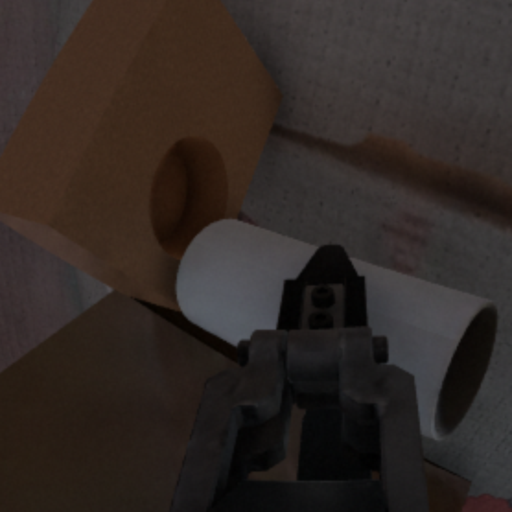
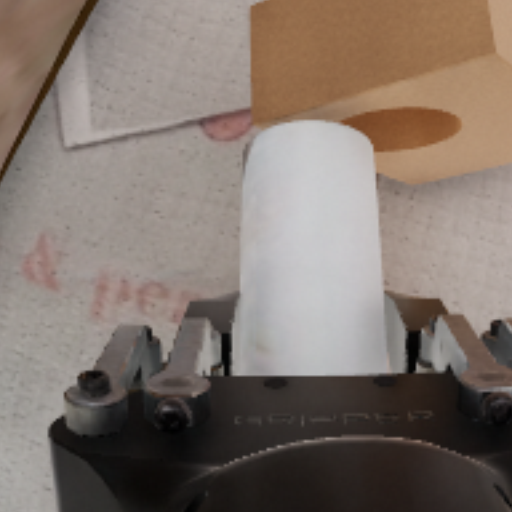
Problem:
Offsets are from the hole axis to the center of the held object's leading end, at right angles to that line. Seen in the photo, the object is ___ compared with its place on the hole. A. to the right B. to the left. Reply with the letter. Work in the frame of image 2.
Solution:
B
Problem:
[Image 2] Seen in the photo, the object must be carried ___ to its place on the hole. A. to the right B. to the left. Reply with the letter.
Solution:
A
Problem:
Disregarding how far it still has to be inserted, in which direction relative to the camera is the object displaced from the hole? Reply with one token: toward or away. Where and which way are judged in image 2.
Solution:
toward
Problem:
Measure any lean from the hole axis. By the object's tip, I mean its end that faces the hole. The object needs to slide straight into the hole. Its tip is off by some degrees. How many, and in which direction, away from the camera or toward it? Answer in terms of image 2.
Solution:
12 degrees, away from the camera.
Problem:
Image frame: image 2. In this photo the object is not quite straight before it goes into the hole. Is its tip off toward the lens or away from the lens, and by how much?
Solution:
Away from the lens, 12°
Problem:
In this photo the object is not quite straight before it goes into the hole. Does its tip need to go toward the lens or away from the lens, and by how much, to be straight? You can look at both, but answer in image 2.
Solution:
Toward the lens, 12°
